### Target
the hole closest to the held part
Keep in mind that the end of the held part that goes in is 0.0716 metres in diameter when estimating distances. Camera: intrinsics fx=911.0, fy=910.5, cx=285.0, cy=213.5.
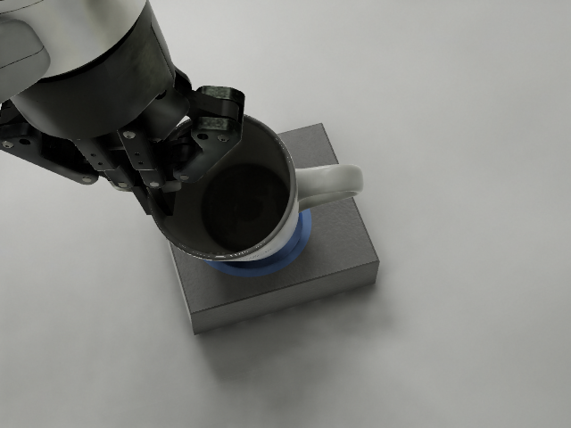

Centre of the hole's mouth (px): (249, 221)
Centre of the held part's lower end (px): (248, 210)
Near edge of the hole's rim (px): (251, 268)
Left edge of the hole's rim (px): (195, 223)
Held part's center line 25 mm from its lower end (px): (244, 206)
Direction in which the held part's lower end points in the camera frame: [0.09, 0.11, 0.99]
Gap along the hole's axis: 14.8 mm
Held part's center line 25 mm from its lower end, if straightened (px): (248, 191)
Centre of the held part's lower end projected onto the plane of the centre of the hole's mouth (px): (249, 221)
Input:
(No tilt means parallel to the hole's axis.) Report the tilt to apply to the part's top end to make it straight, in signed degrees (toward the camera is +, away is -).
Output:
-23.9°
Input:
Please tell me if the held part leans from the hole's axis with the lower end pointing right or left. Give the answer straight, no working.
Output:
Right
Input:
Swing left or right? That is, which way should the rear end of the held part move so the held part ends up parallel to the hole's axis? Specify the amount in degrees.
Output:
7.0° right
